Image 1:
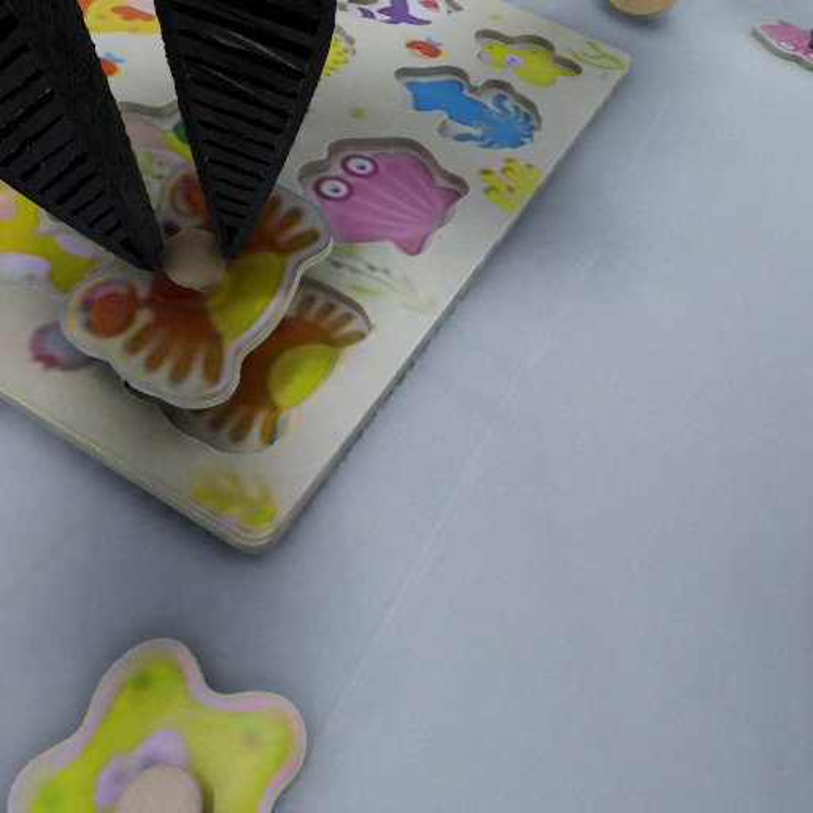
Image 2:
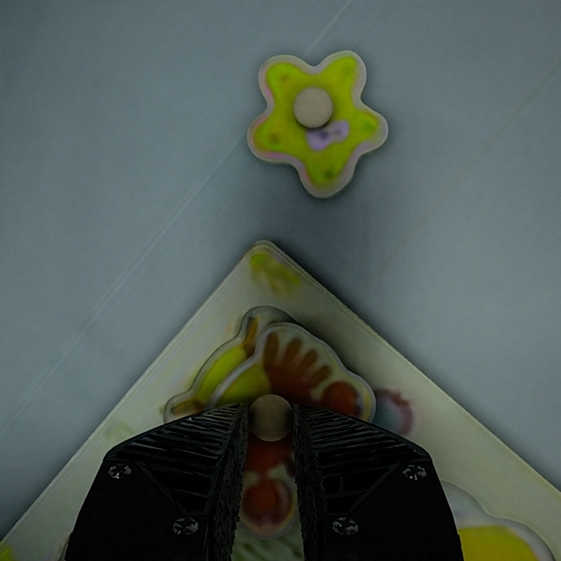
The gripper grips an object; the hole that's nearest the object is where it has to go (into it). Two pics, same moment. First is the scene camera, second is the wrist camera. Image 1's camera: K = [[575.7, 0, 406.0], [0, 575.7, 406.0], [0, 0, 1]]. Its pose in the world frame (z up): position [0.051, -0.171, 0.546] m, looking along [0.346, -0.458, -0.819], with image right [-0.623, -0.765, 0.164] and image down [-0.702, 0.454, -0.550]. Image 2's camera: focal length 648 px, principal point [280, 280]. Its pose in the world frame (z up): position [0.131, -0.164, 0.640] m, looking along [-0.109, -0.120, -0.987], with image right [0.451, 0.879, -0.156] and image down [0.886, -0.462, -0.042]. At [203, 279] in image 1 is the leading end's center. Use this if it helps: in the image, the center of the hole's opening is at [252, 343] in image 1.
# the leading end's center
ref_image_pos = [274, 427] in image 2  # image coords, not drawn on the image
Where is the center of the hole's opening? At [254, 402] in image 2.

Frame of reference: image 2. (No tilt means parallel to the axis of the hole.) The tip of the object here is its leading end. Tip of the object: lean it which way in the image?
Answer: Right
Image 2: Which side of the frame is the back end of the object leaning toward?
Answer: Right
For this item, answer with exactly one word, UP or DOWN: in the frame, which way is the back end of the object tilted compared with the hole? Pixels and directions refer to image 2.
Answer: UP
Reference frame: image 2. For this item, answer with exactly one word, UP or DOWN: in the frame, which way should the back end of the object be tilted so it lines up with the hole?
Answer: DOWN
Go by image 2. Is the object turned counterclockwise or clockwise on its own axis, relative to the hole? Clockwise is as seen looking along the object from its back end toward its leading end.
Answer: counterclockwise
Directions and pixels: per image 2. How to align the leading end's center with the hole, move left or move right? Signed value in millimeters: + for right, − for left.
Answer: -9.9
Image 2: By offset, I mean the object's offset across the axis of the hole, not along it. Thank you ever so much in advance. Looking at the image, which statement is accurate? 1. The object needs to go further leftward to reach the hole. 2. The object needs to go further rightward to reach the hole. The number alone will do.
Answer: 1
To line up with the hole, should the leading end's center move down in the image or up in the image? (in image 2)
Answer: up
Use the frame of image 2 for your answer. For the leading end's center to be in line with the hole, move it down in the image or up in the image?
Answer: up
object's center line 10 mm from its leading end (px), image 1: [190, 255]
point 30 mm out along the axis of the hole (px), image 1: [245, 255]
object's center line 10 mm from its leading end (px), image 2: [274, 425]
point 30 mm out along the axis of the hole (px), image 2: [234, 417]
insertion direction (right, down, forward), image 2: [0.16, 0.04, 0.99]
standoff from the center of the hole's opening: 18.7 mm
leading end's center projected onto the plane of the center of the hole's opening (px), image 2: [283, 417]
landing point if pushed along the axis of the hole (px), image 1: [212, 331]
